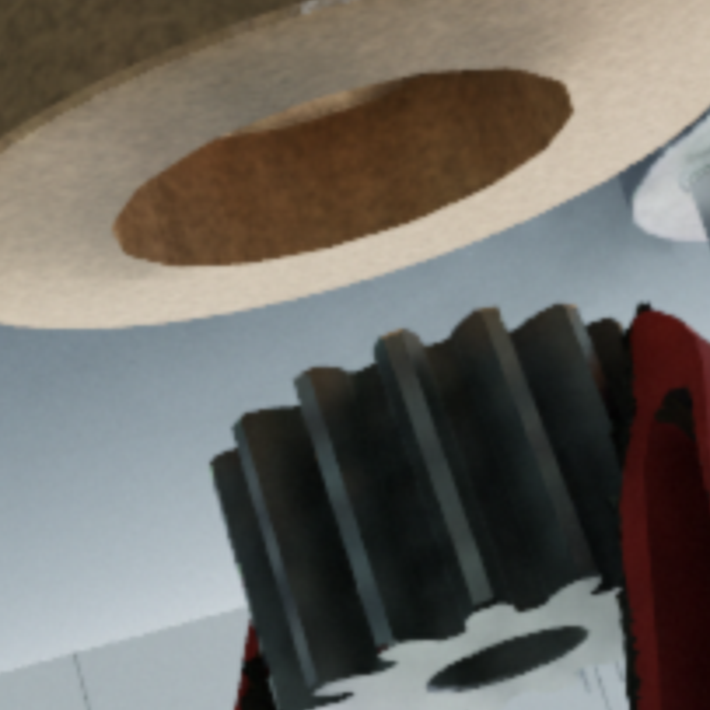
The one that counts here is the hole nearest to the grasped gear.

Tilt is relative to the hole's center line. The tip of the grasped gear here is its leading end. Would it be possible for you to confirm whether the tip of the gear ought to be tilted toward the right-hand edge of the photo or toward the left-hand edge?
It ought to be tilted toward the right-hand edge.

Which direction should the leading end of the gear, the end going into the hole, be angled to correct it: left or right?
right

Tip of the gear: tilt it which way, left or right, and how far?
2° to the right

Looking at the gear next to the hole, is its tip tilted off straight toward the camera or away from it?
Its tip is tilted off away from the camera.
